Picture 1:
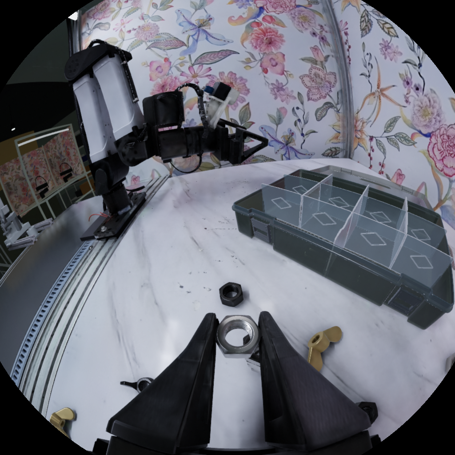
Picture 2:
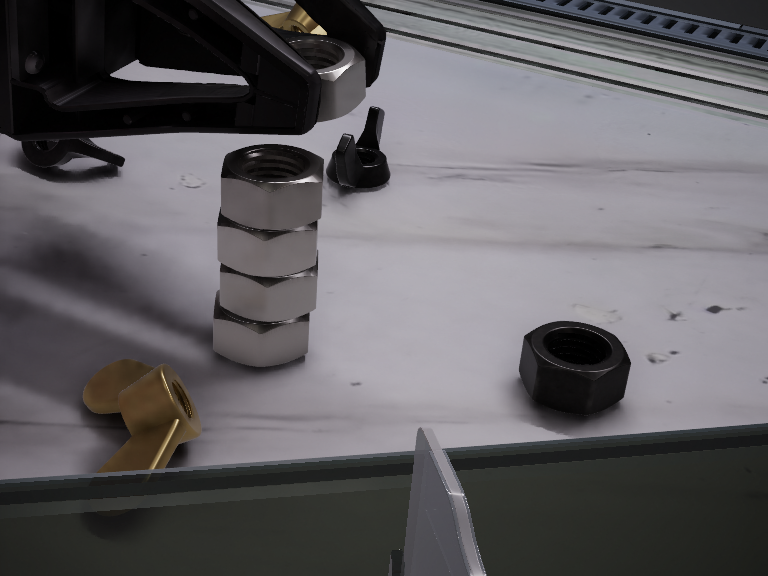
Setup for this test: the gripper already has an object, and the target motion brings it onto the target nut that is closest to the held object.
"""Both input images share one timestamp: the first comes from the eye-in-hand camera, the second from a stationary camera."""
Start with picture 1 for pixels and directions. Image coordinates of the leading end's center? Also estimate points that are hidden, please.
[237, 340]
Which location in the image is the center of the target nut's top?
[261, 344]
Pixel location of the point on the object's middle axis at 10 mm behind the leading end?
[237, 334]
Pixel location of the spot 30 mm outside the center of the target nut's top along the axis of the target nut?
[261, 326]
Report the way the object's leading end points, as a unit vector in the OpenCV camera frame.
[0.03, 0.81, 0.59]
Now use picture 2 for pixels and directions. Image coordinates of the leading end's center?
[310, 101]
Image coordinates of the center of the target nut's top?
[274, 162]
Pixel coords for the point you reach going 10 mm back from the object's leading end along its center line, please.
[308, 62]
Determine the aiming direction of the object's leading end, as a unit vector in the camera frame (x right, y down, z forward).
[0.01, 0.82, 0.58]
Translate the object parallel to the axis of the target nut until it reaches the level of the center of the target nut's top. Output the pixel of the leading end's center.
[308, 144]
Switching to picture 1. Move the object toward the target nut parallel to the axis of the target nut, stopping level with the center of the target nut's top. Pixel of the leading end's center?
[239, 345]
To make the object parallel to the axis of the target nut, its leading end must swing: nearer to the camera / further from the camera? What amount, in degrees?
2.3° nearer
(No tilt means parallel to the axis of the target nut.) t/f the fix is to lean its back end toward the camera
false
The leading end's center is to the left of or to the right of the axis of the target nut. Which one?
left
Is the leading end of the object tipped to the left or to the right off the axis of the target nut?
left
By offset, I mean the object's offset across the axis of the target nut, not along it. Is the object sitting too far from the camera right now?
Yes
